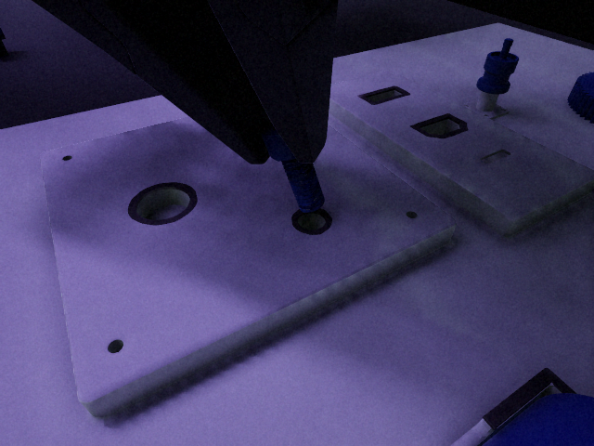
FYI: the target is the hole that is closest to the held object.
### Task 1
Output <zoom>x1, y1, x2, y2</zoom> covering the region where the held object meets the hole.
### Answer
<zoom>260, 150, 380, 270</zoom>
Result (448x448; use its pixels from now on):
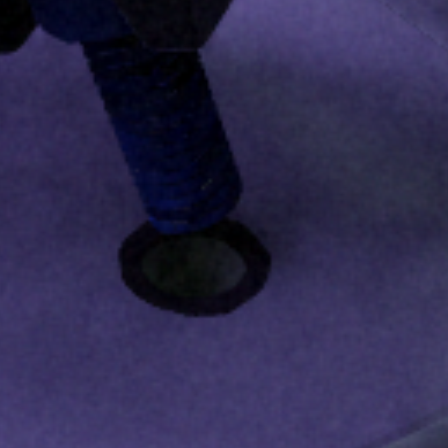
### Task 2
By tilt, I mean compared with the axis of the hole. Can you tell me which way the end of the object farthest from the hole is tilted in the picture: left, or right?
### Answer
Left
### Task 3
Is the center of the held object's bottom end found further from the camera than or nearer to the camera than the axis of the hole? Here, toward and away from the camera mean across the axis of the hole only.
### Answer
further
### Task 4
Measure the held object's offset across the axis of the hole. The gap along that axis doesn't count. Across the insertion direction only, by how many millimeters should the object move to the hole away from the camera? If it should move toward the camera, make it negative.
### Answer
-2.7 mm
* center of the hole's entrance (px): (193, 261)
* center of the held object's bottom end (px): (195, 200)
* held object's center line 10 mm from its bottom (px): (160, 104)
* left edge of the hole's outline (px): (140, 259)
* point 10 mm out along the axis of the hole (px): (197, 167)
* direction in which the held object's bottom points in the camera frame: [0.30, 0.73, 0.61]
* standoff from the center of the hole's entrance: 4.3 mm
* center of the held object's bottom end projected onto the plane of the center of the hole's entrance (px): (193, 240)
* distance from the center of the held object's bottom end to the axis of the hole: 2.7 mm
